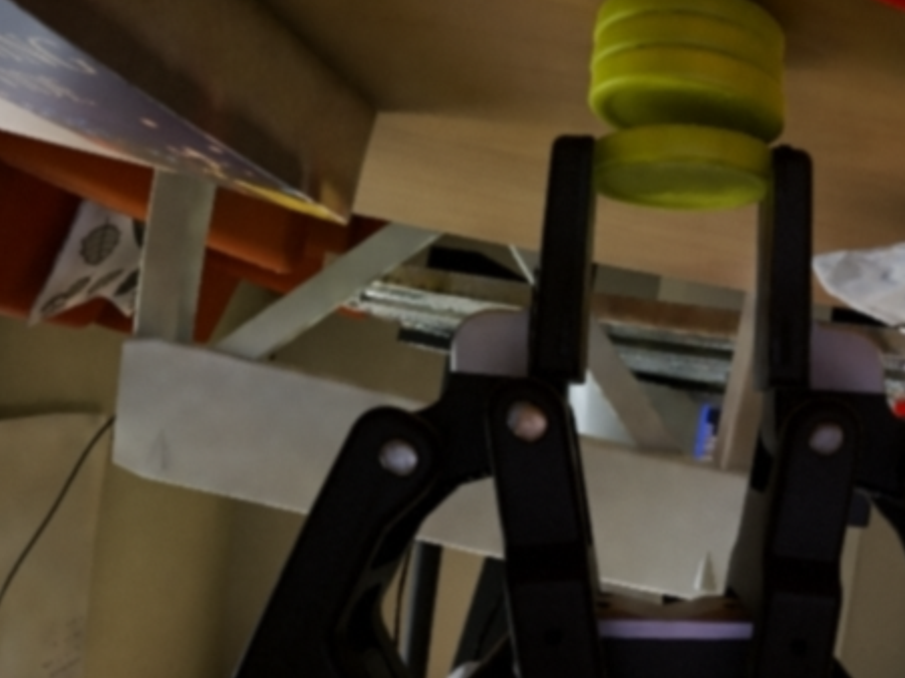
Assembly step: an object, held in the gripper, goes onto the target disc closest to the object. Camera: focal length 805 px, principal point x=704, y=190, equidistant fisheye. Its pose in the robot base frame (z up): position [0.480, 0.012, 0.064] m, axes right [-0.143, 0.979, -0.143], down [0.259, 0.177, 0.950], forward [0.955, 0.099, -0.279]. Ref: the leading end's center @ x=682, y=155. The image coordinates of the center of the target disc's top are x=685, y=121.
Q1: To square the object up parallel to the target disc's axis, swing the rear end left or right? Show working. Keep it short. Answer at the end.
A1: Leading end at x=682, y=155
10 mm back along its center line: x=680, y=214
If it were straight, that would be at x=672, y=213
The difference has a component of 7.3 px right
At about 6.16 px/mm, that's 7.3 / 6.16 = 1.2 mm
Its rear end leans asin(1.2 / 10) = 7° that way, so its leading end points left
Answer: left

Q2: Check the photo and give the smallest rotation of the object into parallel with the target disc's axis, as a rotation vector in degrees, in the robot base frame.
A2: [7, 0, 0]

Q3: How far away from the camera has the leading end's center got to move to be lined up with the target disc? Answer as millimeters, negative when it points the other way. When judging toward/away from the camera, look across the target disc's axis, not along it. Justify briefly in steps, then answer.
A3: Leading end at x=682, y=155, target disc at x=685, y=121
Gap along the axis ≈ 3.9 mm
Pushed straight on, it lands at x=685, y=133
Its miss has a component of 12.2 px away from the camera
Scale that way ≈ 2.12 px/mm
Offset = 12.2 / 2.12 = 5.8 mm
Answer: -5.8

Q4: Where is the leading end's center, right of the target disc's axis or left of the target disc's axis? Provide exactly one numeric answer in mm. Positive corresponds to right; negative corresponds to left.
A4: +0.4

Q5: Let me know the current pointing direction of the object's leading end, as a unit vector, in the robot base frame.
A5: [0.00, -0.12, -0.99]

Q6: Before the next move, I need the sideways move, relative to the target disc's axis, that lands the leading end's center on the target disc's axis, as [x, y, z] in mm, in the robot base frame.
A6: [-5.7, -0.8, 0.0]

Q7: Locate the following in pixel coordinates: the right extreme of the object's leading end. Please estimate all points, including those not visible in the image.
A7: x=777, y=160

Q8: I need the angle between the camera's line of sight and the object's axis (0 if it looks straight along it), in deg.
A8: 72°

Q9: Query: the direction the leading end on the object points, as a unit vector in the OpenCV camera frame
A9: [0.03, -0.96, 0.27]

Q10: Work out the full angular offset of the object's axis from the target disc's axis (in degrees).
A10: 7°
